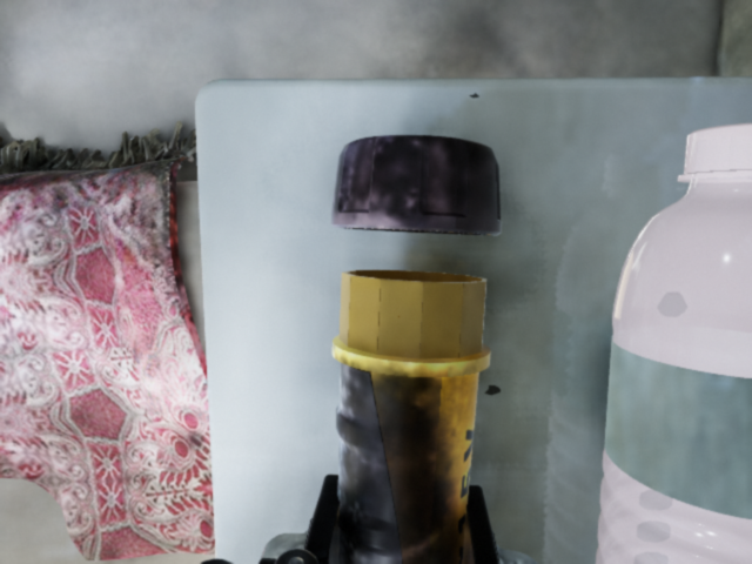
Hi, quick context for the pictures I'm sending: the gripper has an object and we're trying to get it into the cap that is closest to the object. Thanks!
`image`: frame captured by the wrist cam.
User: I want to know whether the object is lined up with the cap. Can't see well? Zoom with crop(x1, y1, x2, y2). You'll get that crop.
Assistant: crop(130, 104, 590, 564)
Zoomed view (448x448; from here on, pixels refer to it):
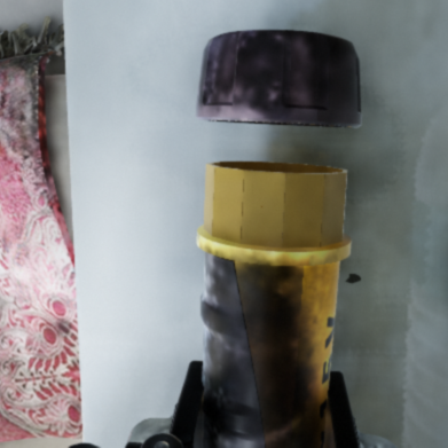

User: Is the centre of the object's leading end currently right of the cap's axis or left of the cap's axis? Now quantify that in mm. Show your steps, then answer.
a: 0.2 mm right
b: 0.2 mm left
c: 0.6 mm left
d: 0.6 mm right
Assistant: Leading end at (277, 166), cap at (277, 123)
Gap along the axis ≈ 13.8 mm
Pushed straight in, it lands at (279, 123)
Its miss has a component of 2.0 px right
Scale that way ≈ 3.13 px/mm
Offset = 2.0 / 3.13 = 0.6 mm
Final answer: d

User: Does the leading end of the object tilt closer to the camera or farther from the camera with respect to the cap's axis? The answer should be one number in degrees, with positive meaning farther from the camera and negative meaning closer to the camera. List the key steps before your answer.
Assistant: If it were straight, the object would be seen about 94° from end-on
It's seen about 94° from end-on
Its rear end leans 94 - 94 = 0°
Final answer: 0
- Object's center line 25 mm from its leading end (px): (273, 242)
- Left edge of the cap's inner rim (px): (203, 120)
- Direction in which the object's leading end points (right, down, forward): [0.05, -0.99, -0.09]
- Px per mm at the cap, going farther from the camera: 0.0
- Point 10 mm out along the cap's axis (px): (275, 155)
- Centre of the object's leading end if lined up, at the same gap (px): (275, 167)
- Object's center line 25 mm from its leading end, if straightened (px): (272, 242)
